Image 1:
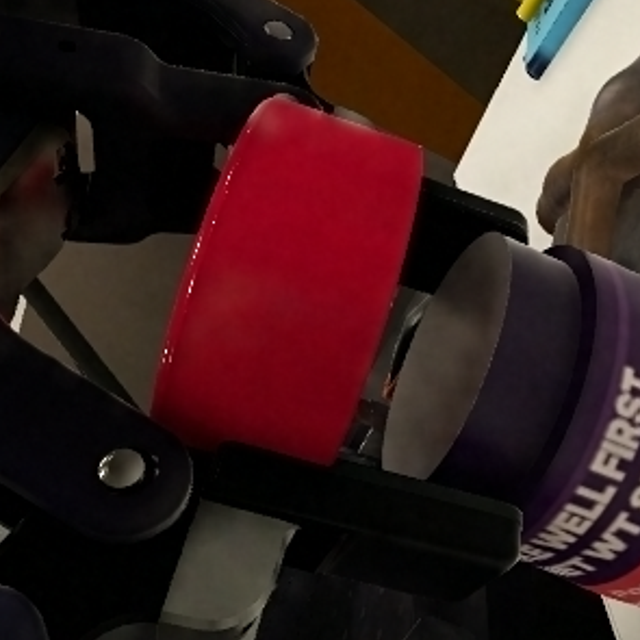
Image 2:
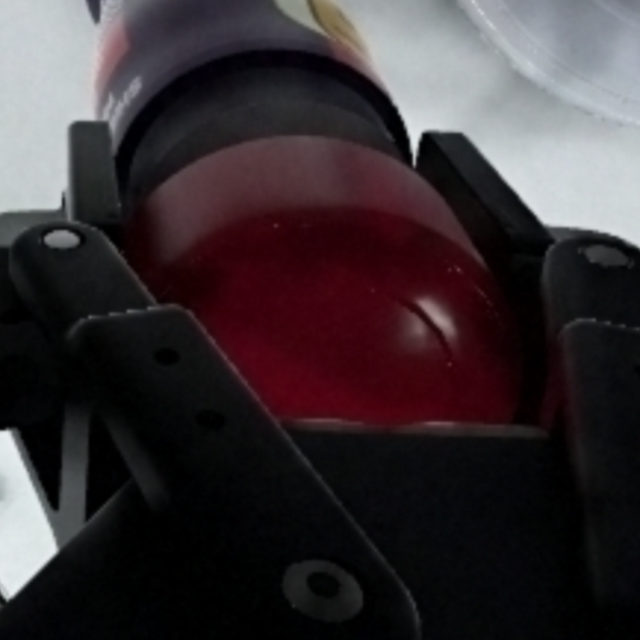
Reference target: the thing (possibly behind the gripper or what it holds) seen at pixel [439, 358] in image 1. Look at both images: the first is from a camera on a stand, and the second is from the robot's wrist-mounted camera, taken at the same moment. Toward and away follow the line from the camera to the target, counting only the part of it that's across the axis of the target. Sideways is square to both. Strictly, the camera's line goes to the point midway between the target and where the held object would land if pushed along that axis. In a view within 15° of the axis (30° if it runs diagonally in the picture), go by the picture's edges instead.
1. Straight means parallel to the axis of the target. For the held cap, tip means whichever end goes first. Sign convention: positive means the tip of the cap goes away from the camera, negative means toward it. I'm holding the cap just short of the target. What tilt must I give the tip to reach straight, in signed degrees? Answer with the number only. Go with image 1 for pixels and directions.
3
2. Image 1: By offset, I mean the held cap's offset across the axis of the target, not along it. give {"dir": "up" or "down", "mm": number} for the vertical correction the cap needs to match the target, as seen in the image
{"dir": "down", "mm": 1.1}
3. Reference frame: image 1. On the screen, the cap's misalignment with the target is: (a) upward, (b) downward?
(a) upward
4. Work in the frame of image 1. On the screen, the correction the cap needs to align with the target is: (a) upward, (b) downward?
(b) downward
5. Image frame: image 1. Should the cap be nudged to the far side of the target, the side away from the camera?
Yes
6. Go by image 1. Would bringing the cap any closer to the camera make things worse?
Yes
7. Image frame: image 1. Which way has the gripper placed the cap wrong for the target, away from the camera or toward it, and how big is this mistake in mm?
Toward the camera, 3.1 mm.
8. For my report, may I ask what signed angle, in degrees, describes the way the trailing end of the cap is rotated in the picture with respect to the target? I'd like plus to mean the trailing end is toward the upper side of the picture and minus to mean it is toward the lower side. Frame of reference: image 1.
-5°
